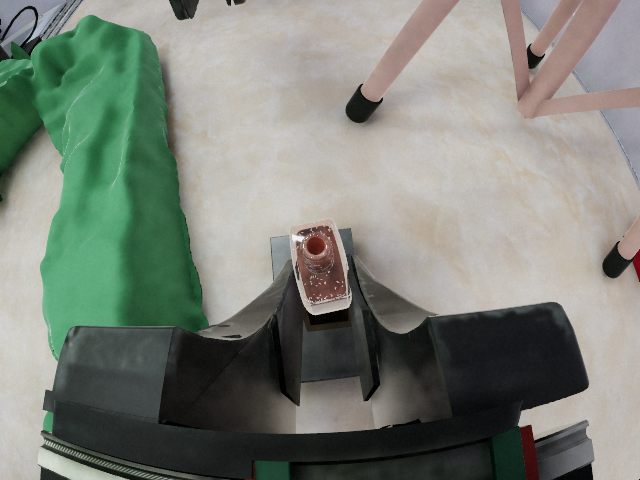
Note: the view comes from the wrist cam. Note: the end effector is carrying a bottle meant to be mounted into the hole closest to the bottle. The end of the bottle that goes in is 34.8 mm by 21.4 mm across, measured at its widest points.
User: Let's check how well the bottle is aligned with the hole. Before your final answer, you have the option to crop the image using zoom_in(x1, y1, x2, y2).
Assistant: zoom_in(250, 190, 390, 330)
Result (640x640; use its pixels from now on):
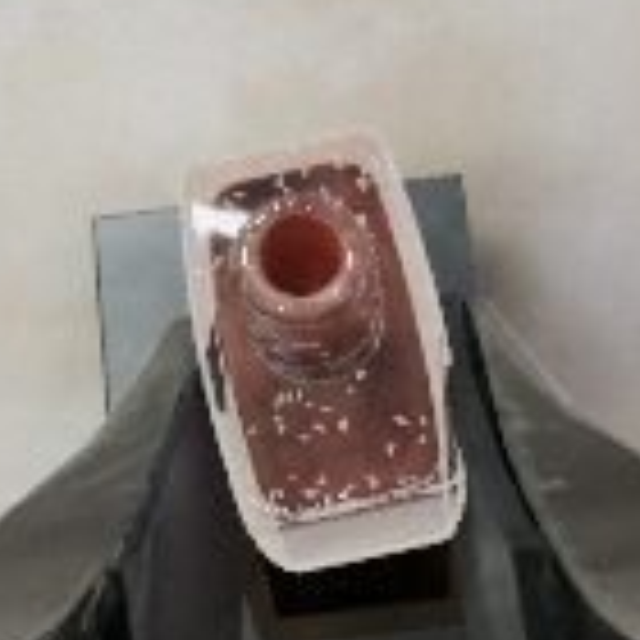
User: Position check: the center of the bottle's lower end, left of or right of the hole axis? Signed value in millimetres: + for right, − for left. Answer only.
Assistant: -0.6
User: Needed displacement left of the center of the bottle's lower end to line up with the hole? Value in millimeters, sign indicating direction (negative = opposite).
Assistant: -0.6
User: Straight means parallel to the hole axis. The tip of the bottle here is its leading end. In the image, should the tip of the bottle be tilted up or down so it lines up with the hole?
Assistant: up
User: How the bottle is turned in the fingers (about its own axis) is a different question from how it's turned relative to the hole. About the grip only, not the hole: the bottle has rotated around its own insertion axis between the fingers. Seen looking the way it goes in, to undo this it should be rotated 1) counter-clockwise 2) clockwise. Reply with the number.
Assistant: 2
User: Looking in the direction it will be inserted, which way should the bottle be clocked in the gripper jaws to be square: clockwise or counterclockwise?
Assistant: Clockwise
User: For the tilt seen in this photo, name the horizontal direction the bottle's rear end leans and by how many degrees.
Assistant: Left, 3°
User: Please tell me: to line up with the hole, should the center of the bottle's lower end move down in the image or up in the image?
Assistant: down
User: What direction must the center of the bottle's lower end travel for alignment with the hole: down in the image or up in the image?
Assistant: down
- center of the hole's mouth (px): (345, 444)
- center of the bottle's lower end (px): (339, 411)
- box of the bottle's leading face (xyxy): [220, 252, 466, 578]
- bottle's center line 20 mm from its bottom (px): (324, 353)
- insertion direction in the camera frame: [0.02, 0.34, 0.94]
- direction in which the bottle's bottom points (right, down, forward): [0.08, 0.39, 0.92]
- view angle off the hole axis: 11°
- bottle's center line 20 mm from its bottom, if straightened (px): (336, 364)
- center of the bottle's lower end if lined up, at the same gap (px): (345, 428)
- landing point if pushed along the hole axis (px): (340, 428)
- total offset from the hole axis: 2.0 mm
